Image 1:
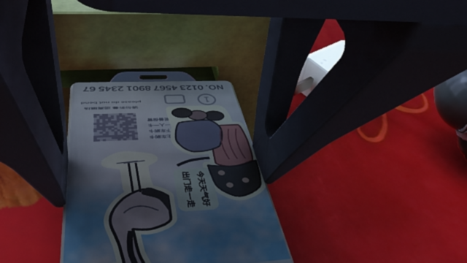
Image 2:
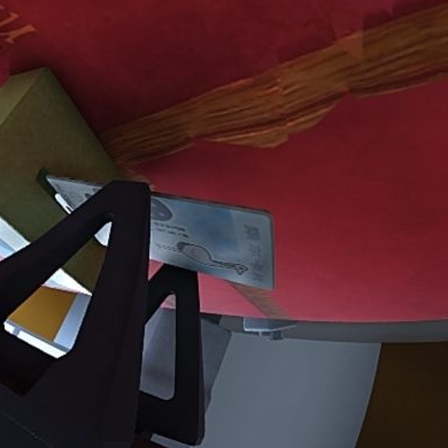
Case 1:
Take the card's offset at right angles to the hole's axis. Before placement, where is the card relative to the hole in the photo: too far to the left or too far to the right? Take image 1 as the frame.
It's too far to the right.

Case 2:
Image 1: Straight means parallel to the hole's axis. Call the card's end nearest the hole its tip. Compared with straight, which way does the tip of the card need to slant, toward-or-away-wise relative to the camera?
Toward the camera

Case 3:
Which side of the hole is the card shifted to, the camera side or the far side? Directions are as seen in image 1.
The camera side, 2.2 mm.

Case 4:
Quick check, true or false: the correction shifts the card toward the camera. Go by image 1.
False

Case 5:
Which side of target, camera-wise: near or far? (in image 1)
Near.
